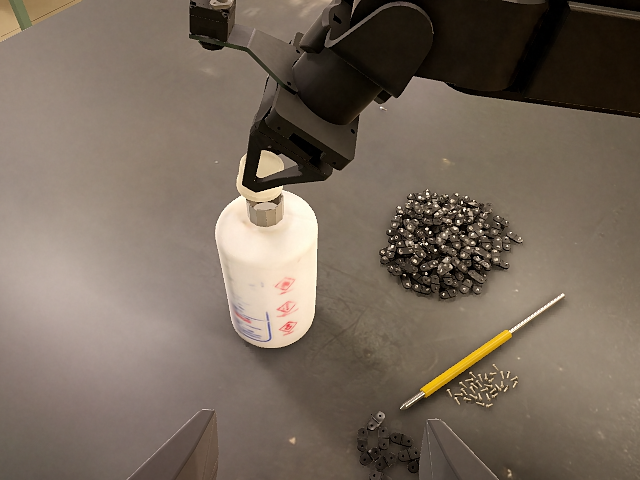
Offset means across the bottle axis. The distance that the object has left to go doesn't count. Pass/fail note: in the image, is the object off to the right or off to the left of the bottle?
Off to the left

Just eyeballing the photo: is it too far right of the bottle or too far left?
It's too far left.

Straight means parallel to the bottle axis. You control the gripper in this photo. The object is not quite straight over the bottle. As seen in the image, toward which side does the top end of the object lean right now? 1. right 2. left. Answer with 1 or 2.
1

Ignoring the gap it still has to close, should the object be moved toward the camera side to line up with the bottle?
Yes

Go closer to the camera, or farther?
Closer.

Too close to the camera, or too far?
Too far.
